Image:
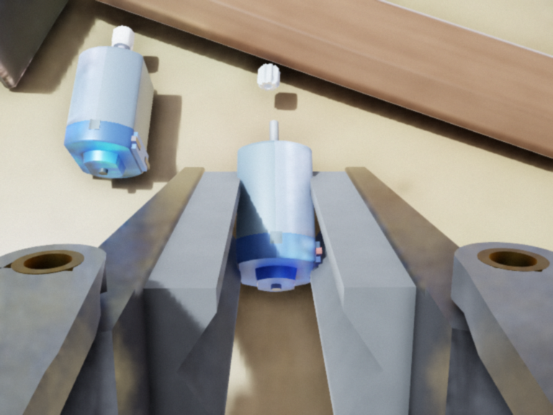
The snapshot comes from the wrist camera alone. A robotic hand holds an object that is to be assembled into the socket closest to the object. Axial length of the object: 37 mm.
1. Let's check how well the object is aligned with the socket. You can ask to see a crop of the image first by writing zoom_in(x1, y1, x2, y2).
zoom_in(140, 30, 410, 300)
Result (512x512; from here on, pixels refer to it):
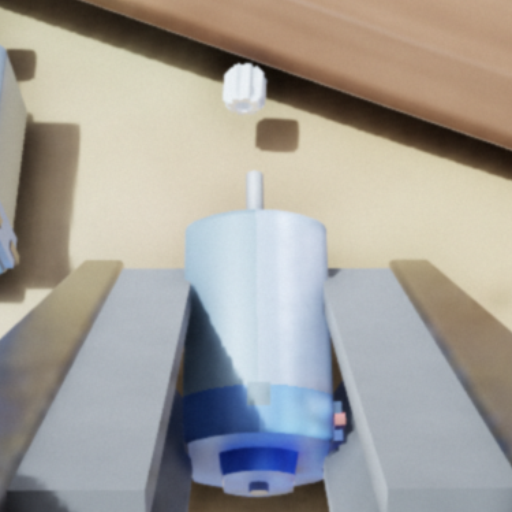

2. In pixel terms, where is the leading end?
x=254, y=173

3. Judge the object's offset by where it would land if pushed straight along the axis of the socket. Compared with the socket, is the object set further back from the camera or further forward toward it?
Further forward

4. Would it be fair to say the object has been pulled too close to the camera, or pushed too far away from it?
pulled

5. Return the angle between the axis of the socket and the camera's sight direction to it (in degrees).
57.3

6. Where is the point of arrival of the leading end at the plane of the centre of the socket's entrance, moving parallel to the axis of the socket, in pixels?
x=261, y=66

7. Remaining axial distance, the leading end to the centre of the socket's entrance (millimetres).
14.2 mm

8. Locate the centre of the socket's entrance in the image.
x=243, y=106

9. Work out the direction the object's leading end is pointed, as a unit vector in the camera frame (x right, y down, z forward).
[-0.01, -0.92, 0.40]

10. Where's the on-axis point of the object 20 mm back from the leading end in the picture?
x=256, y=337

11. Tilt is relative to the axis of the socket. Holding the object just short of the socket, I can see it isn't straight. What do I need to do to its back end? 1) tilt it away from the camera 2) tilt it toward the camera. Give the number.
1

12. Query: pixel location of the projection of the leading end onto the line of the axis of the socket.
x=236, y=209

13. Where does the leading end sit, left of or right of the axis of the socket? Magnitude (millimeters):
1.8 mm right

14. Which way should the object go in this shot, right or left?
It should go left.
